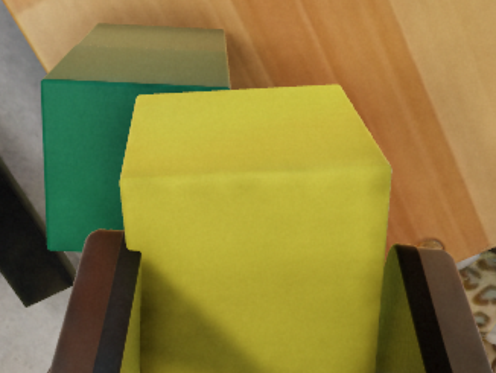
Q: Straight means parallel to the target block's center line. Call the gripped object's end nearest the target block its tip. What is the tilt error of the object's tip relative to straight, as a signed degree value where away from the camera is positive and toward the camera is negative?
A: -4°
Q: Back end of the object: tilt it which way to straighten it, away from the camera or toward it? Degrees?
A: Toward the camera, 4°
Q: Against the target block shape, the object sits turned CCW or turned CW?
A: CCW
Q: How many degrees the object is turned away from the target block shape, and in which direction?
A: 5° counterclockwise
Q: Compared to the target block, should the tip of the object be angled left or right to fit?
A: Right.
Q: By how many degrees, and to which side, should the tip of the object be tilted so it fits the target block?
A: 2° to the right
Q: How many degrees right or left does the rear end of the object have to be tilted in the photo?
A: 2° left.
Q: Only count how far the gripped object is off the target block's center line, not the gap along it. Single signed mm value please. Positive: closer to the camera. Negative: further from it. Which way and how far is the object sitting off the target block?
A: 2.4
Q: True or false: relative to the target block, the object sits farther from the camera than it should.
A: False
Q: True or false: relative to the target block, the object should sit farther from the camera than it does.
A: True
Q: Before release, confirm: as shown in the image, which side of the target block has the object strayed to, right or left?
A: Right
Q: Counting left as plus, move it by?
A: 16.4 mm
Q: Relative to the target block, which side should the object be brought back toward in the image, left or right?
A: Left
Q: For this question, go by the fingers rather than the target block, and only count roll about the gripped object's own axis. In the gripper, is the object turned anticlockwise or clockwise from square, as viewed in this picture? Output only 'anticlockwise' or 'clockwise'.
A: anticlockwise
